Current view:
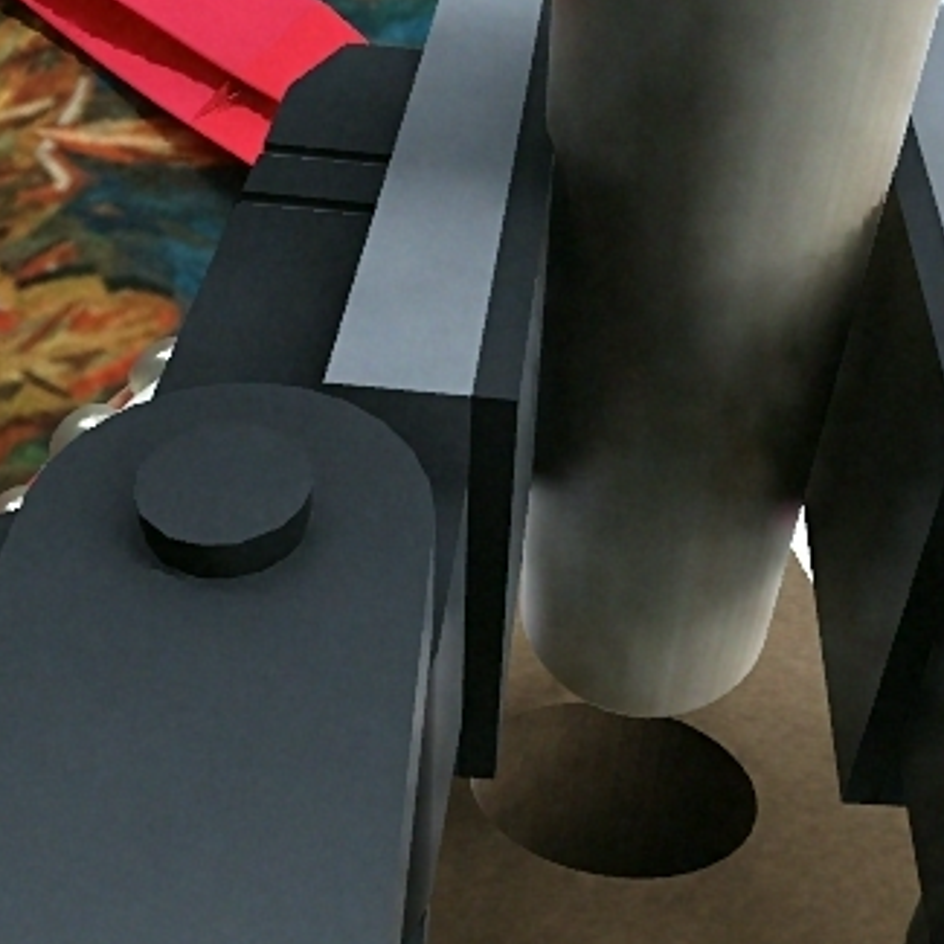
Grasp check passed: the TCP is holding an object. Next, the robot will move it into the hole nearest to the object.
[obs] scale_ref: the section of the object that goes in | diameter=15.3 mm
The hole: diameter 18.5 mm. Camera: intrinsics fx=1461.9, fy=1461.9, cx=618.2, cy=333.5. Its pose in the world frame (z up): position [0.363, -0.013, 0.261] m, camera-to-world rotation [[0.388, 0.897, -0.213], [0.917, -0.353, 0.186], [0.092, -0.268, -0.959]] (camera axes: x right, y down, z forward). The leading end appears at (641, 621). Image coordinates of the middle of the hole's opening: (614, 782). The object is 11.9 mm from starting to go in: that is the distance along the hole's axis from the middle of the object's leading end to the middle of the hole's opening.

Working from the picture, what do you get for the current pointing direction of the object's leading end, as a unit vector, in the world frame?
[0.47, -0.21, -0.86]

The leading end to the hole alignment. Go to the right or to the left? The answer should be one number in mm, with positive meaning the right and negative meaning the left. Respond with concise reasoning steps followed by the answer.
Leading end at (641, 621), hole at (614, 782)
Gap along the axis ≈ 11.9 mm
Pushed straight in, it lands at (615, 786)
Its miss has a component of 2.0 px to the right
Scale that way ≈ 15.64 px/mm
Offset = 2.0 / 15.64 = 0.1 mm
Final answer: -0.1

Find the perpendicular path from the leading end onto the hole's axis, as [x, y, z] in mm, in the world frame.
[-0.2, 0.0, -0.3]

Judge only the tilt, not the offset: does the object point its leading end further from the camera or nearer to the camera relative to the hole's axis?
further

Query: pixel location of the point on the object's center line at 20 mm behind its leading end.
(678, 393)

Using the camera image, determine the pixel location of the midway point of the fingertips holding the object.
(690, 201)

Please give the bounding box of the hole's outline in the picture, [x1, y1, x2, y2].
[469, 702, 756, 878]

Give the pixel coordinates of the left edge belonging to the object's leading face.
(521, 600)

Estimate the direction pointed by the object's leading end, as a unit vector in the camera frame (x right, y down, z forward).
[-0.09, 0.73, 0.68]

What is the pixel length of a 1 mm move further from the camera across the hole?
9.2

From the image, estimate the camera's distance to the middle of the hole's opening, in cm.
9.8 cm

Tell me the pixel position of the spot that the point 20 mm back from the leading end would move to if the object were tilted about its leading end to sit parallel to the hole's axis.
(691, 312)
